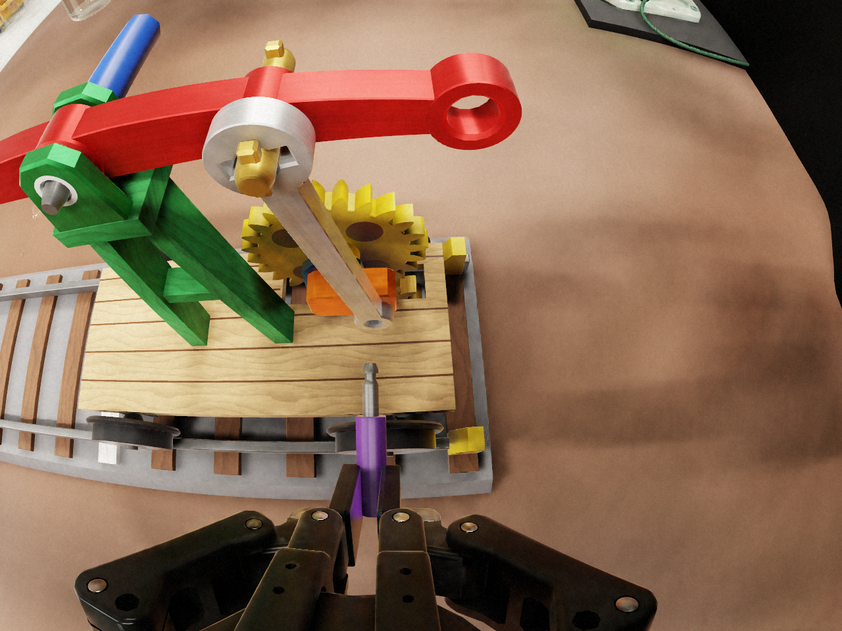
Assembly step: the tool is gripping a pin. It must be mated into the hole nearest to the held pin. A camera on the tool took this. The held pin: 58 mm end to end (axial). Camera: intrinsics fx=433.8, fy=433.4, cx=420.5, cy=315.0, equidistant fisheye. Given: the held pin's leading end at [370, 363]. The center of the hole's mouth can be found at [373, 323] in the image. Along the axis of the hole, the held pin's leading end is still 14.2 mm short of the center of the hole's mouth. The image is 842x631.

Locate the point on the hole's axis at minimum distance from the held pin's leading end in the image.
[374, 360]
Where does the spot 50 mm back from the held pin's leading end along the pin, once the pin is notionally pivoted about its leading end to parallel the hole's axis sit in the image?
[375, 499]
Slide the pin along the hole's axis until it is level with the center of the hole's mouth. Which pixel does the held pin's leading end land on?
[369, 326]
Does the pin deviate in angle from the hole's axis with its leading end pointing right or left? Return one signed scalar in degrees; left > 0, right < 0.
-1
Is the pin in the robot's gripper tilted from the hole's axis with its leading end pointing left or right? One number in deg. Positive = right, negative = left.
+1
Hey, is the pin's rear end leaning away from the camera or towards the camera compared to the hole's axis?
away
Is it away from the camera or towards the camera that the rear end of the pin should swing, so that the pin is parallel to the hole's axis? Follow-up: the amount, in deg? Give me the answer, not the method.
towards, 13°
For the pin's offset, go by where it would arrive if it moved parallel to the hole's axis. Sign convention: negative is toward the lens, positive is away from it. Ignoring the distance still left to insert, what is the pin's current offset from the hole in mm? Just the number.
3.5
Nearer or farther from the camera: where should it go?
nearer
